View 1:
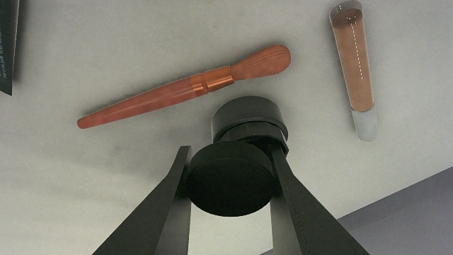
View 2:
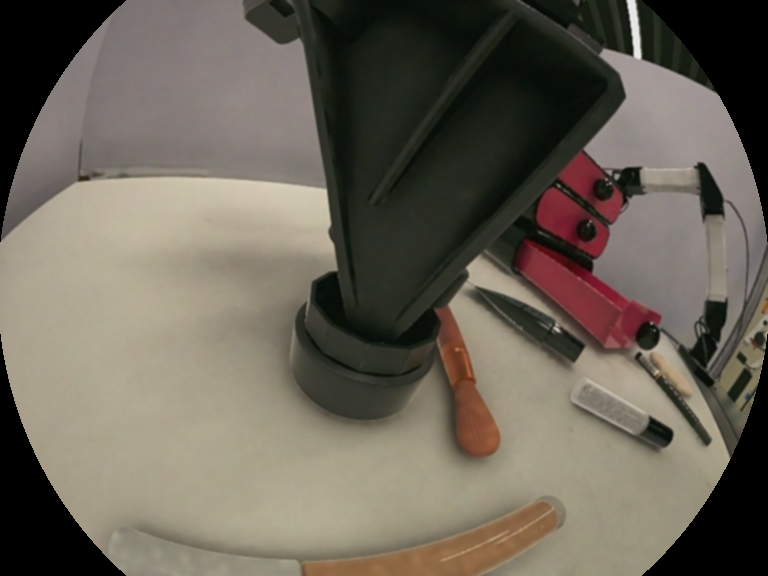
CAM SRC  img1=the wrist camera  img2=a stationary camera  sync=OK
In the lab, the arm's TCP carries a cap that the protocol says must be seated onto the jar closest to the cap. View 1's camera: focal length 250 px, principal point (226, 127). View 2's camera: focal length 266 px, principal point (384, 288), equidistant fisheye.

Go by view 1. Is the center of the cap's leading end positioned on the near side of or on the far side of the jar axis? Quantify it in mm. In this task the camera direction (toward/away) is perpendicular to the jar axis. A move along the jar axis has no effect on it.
0 mm
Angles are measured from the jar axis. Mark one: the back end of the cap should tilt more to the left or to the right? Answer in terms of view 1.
right
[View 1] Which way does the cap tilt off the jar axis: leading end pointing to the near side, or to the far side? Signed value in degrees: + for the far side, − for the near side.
13.7
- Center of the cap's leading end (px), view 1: (230, 172)
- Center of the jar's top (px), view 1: (253, 157)
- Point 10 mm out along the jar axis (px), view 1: (256, 171)
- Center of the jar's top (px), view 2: (378, 302)
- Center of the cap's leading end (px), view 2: (390, 263)
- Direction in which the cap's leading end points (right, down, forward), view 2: [-0.52, 0.78, 0.34]
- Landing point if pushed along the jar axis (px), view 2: (383, 282)
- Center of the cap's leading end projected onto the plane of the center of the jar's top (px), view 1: (228, 161)
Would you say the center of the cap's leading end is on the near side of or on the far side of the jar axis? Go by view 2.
Far side
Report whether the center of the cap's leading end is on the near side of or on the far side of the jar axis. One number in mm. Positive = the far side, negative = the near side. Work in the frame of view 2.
15
